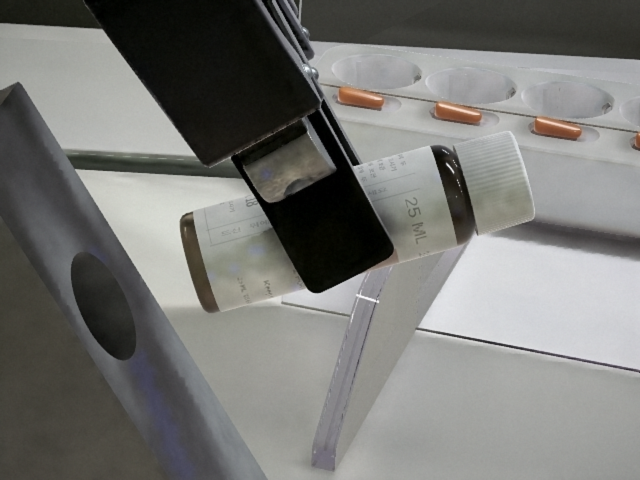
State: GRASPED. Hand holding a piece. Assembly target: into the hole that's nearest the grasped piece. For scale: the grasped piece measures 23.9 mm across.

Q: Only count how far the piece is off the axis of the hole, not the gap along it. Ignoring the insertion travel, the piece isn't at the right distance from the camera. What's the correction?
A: Bring it closer to the camera.
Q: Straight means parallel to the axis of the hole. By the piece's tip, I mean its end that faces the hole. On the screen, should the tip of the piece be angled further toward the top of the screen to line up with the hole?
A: No
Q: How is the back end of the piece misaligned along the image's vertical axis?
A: Tilted down
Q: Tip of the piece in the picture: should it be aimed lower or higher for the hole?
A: lower
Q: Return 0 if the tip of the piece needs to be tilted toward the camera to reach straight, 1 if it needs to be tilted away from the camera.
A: 1
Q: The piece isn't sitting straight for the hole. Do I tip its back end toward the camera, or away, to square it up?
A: Toward
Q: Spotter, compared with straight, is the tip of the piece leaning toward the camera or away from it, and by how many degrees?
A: Toward the camera, 16°
